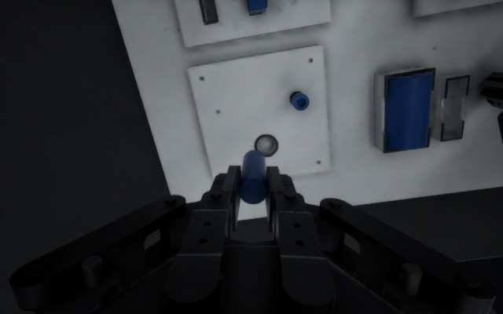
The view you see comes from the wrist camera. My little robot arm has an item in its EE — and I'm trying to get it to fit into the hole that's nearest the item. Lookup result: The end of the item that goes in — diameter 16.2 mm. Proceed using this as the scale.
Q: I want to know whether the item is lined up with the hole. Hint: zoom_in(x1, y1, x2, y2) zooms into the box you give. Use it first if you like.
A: zoom_in(170, 100, 290, 220)
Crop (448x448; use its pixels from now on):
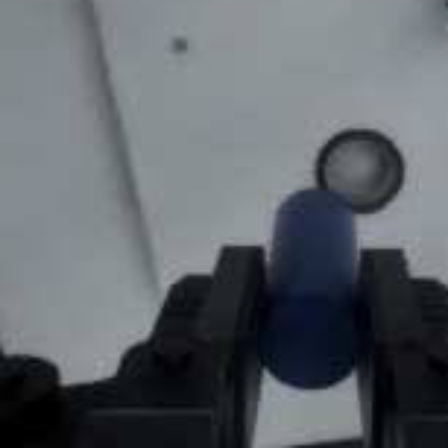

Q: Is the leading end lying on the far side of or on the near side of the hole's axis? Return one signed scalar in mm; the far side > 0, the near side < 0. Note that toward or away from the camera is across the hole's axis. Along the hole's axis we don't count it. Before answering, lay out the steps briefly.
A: Leading end at (314, 226), hole at (360, 172)
Gap along the axis ≈ 48.8 mm
Pushed straight in, it lands at (315, 151)
Its miss has a component of 24.2 px to the near side
Scale that way ≈ 3.92 px/mm
Offset = 24.2 / 3.92 = 6.2 mm
Answer: -6.2

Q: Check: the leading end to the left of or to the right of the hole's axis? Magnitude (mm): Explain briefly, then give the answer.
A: Leading end at (314, 226), hole at (360, 172)
Gap along the axis ≈ 48.8 mm
Pushed straight in, it lands at (315, 151)
Its miss has a component of 43.4 px left
Scale that way ≈ 4.13 px/mm
Offset = 43.4 / 4.13 = 10.5 mm
Answer: Left, 10.5 mm
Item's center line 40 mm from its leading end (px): (310, 314)
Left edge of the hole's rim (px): (324, 174)
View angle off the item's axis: 20°
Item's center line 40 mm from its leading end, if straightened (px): (314, 319)
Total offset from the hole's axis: 12.2 mm
